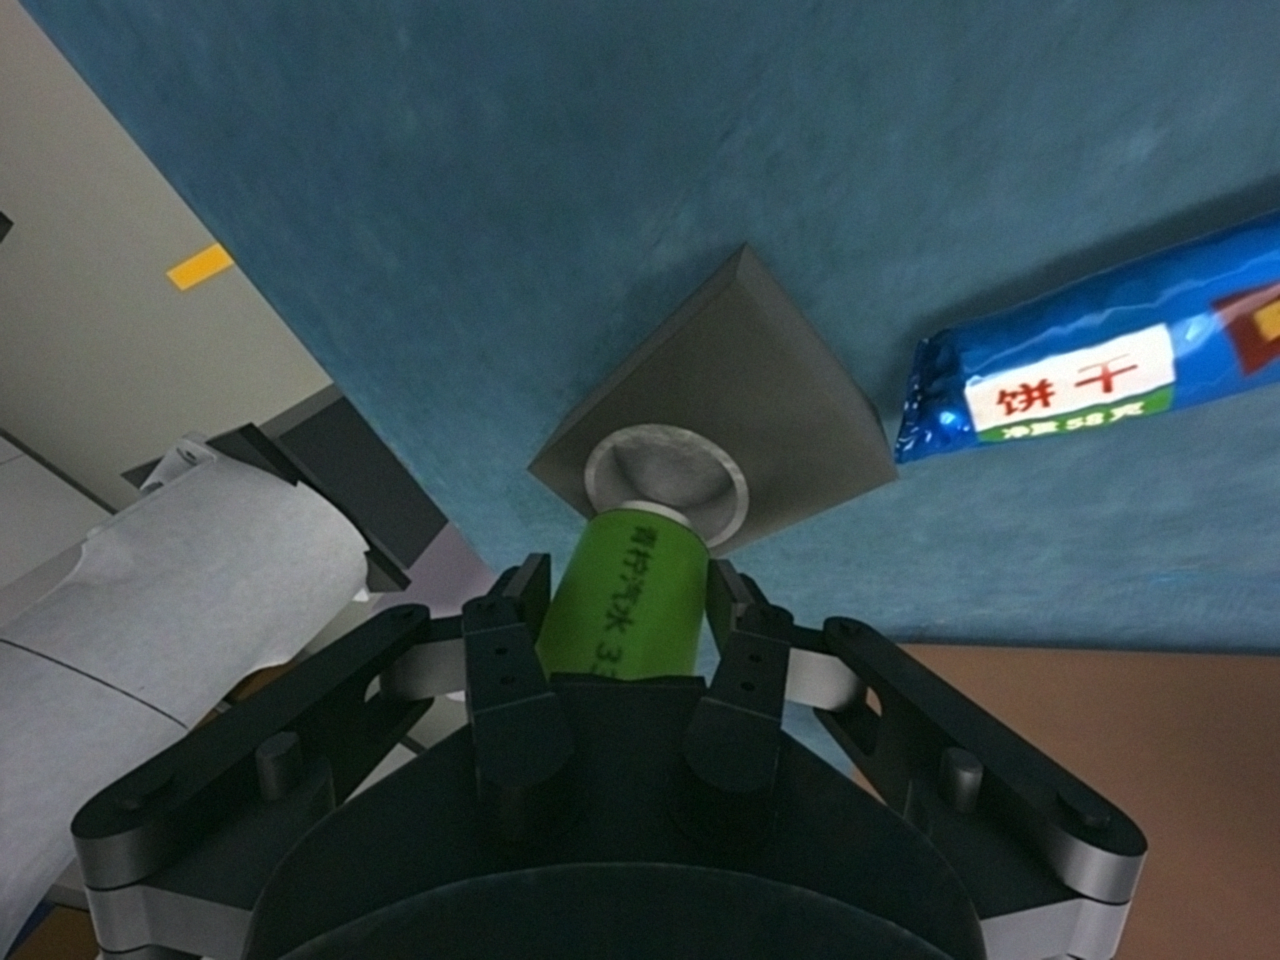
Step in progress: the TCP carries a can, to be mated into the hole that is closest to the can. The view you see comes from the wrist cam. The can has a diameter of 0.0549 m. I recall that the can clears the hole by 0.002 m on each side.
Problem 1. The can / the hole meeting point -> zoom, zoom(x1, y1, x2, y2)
zoom(460, 300, 890, 730)
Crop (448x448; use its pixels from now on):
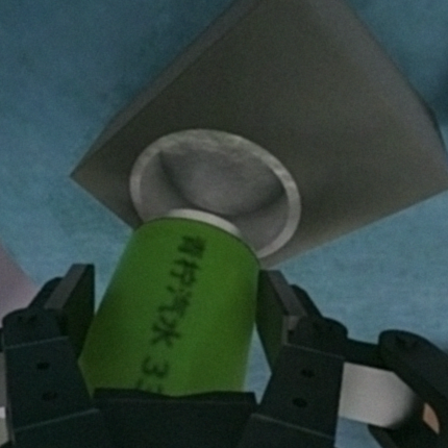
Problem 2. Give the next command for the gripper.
Tilt the can's back end 5° to the near side, pivoting on its leading end. Shift the can 21.0 mm to the near side. Then push it straight in.
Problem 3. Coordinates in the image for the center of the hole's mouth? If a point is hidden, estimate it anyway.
[211, 203]
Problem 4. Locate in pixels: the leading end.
[196, 249]
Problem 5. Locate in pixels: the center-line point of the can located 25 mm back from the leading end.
[181, 302]
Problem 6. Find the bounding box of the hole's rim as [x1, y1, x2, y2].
[140, 139, 289, 256]
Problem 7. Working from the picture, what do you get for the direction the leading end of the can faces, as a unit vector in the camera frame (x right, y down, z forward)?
[0.24, -0.69, 0.68]
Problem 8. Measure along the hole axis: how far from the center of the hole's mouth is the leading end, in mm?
6.5 mm
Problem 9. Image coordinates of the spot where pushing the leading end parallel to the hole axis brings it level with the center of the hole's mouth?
[200, 238]
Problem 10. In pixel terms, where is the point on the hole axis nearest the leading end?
[208, 214]
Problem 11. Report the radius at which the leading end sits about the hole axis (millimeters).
21.0
